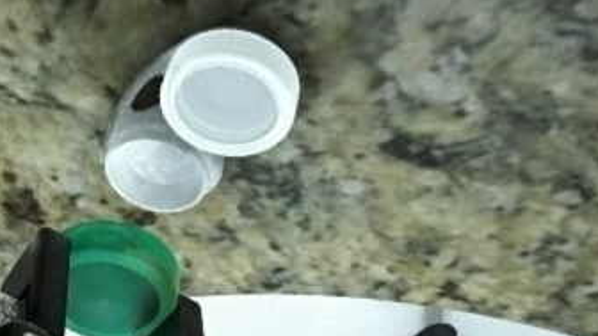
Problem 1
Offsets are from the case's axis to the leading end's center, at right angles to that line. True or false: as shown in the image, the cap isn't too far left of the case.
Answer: False
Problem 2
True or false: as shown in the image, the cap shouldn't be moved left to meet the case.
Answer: True
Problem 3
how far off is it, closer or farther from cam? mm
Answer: closer, 6 mm
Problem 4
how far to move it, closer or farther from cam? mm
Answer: farther, 6 mm
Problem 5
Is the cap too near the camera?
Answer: Yes
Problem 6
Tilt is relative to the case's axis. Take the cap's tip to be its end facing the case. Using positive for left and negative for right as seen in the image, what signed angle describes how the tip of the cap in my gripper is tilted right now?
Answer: 7°
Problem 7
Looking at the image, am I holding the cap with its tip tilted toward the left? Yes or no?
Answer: Yes
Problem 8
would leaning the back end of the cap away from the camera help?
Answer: yes
